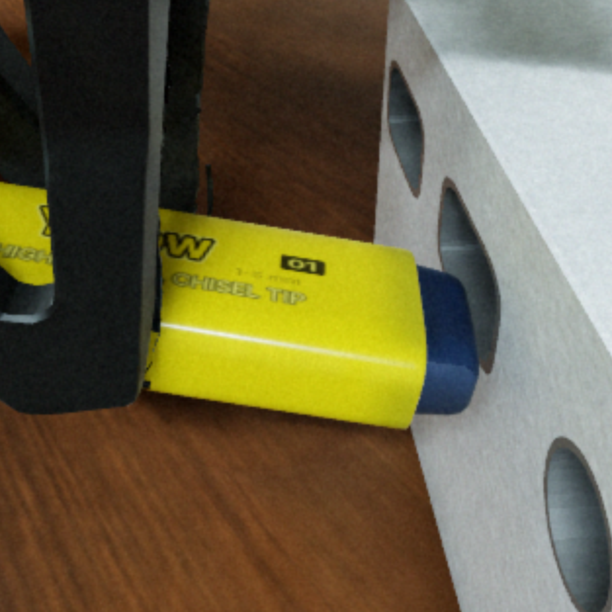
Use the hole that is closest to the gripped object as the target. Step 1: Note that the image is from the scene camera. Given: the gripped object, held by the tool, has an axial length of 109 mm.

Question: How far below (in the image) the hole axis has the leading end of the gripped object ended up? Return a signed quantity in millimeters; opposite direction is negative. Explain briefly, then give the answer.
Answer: Leading end at (465, 343), hole at (465, 268)
Gap along the axis ≈ 3.4 mm
Pushed straight in, it lands at (493, 341)
Its miss has a component of 74.1 px toward the bottom of the picture
Scale that way ≈ 7.9 px/mm
Offset = 74.1 / 7.9 = 9.4 mm
Answer: 9.4
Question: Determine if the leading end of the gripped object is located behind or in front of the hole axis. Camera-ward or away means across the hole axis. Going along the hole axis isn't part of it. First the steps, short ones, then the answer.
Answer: Leading end at (465, 343), hole at (465, 268)
Gap along the axis ≈ 3.4 mm
Pushed straight in, it lands at (493, 341)
Its miss has a component of 20.7 px toward the viewer
Scale that way ≈ 2.18 px/mm
Offset = 20.7 / 2.18 = 9.5 mm
Answer: In front
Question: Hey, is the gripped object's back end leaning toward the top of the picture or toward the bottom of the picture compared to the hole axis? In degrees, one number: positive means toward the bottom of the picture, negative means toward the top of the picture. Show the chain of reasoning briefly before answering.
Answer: Leading end at (465, 343)
50 mm back along its center line: (62, 279)
If it were straight, that would be at (54, 367)
The difference has a component of 87.4 px toward the top of the picture
At about 8.43 px/mm, that's 87.4 / 8.43 = 10.4 mm
Its back end leans asin(10.4 / 50) = 12° that way, so its leading end points toward the bottom of the picture
Answer: -12
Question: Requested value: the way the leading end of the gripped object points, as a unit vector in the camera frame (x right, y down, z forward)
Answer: [0.99, 0.16, 0.01]
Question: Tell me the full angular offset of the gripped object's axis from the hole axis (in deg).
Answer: 12
